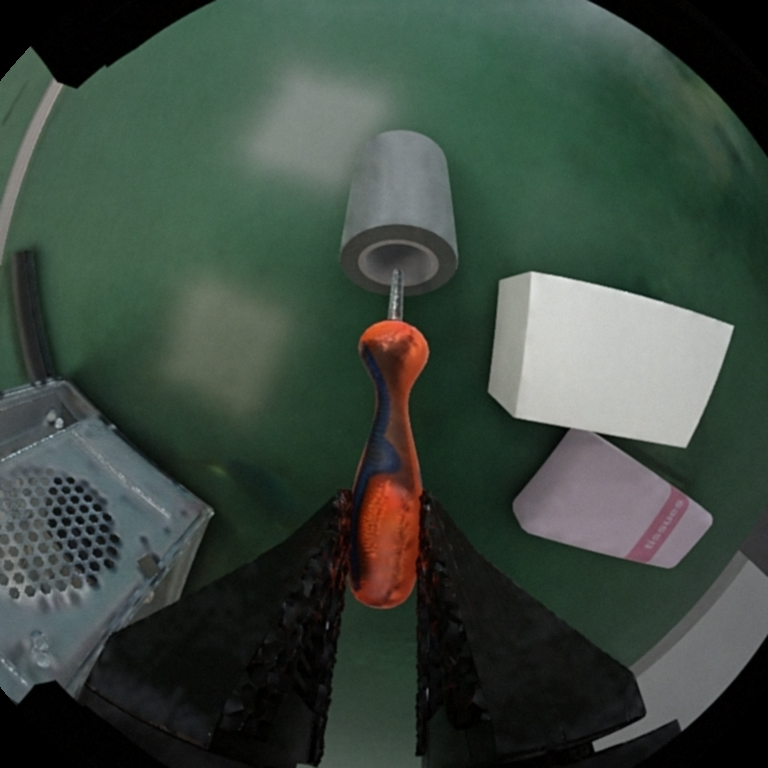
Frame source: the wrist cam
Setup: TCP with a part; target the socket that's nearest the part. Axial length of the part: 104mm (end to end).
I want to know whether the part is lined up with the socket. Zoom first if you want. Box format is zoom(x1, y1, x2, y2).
zoom(220, 170, 580, 530)
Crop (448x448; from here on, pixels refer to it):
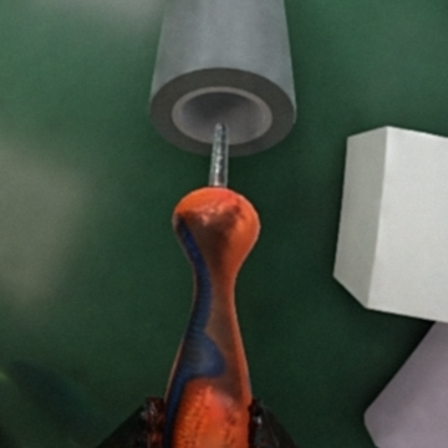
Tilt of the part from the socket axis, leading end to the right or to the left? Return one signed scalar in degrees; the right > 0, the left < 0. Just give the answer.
1
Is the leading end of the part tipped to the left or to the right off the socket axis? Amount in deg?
right, 1 degree
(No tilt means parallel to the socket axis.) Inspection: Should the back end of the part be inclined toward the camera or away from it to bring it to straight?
The back end should be inclined 15° toward the camera.
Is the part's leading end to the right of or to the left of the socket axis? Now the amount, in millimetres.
0.0 mm
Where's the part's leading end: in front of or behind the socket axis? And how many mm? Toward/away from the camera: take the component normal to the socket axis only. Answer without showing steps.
in front, 2.5 mm
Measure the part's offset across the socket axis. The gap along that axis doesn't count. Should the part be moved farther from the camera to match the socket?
Yes
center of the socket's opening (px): (222, 118)
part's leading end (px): (221, 125)
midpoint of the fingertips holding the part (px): (206, 419)
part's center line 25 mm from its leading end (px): (217, 225)
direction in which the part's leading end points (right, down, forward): [0.05, -1.00, 0.06]
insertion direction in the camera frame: [0.05, -0.95, 0.31]
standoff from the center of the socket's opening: 4.3 mm
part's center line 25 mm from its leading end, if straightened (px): (218, 217)
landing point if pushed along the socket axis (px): (222, 111)
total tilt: 15 degrees
